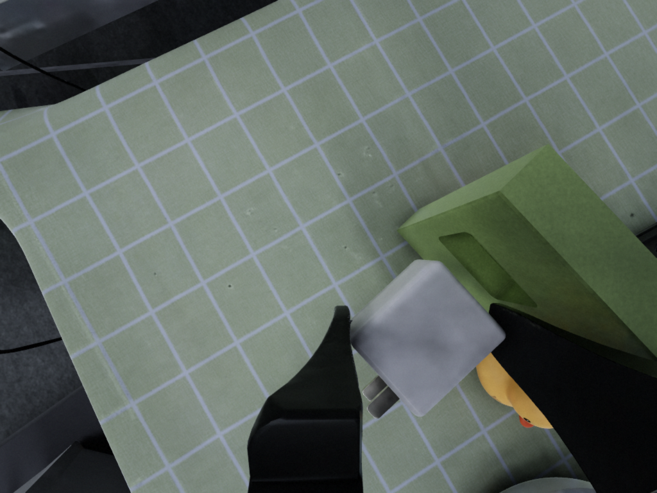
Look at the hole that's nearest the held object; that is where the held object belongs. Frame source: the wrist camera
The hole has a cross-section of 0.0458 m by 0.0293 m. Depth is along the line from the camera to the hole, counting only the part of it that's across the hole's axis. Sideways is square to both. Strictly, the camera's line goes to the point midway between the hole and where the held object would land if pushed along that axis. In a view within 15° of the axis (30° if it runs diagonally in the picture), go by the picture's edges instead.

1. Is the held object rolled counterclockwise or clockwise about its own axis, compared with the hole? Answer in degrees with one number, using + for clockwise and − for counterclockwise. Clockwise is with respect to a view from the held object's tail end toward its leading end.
0
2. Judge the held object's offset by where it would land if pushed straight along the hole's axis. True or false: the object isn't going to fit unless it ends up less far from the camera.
False
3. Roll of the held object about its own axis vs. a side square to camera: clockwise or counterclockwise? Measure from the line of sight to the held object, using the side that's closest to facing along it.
Clockwise
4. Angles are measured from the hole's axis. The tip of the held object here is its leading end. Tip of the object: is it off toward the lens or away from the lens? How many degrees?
Toward the lens, 2°
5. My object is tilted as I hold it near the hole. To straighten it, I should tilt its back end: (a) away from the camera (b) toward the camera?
b
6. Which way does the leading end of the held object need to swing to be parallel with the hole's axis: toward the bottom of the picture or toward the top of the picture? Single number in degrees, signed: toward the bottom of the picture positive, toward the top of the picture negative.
-2
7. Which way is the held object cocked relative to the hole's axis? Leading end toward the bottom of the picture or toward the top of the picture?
Down
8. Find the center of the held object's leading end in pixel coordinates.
(459, 291)
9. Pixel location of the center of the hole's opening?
(482, 268)
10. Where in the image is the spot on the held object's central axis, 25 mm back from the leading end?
(420, 327)
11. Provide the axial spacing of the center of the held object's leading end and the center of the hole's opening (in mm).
17
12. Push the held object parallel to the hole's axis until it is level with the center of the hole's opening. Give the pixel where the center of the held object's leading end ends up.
(484, 266)
